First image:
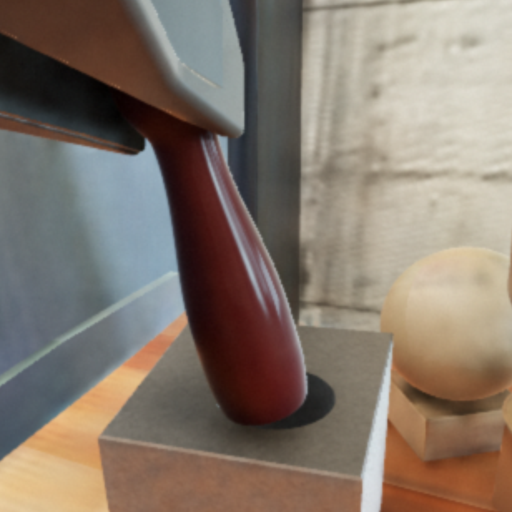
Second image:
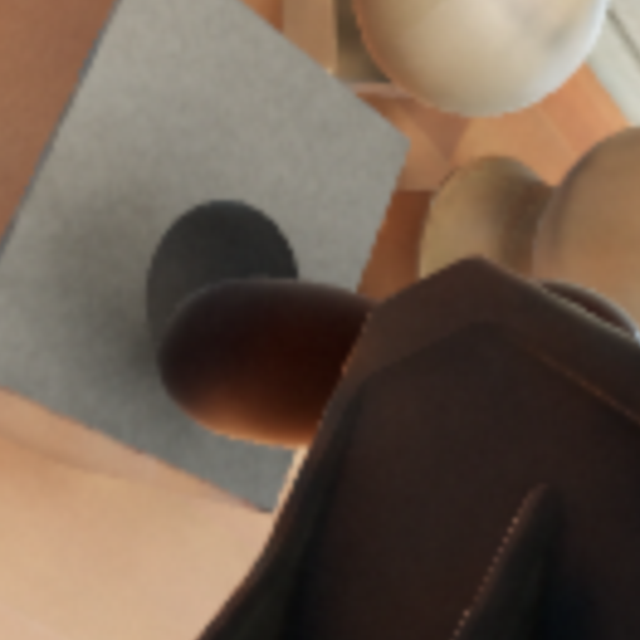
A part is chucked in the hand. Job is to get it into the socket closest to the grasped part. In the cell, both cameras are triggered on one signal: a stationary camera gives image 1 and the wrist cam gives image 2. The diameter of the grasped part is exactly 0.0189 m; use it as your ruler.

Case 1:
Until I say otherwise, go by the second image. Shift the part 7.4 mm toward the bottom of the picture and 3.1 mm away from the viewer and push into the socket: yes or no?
No. That move goes the wrong way. Tilt the part's back end 13° away from the viewer, pivoting on its leading end. Shift the part 7.4 mm toward the top of the picture and 3.1 mm away from the viewer. Then guide it straight in.
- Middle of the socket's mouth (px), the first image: (274, 396)
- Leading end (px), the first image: (264, 401)
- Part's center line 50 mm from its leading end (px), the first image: (189, 156)
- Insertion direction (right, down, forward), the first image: [0.10, 0.89, 0.45]
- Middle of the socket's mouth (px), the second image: (227, 295)
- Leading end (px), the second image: (220, 354)
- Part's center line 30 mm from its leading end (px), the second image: (338, 368)
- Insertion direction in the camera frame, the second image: [-0.71, -0.01, 0.70]
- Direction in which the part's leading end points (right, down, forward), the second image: [-0.53, 0.01, 0.85]
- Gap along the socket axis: 3.6 mm
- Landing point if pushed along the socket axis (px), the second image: (202, 353)
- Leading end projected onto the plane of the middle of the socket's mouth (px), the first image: (264, 416)

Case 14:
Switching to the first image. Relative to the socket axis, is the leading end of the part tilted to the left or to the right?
Right

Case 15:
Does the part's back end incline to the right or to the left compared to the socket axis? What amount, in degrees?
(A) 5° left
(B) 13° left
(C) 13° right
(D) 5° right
B

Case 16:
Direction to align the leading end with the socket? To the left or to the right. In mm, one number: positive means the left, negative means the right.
-2.1

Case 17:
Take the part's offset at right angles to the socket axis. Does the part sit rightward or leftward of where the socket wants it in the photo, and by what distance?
Leftward, 2.1 mm
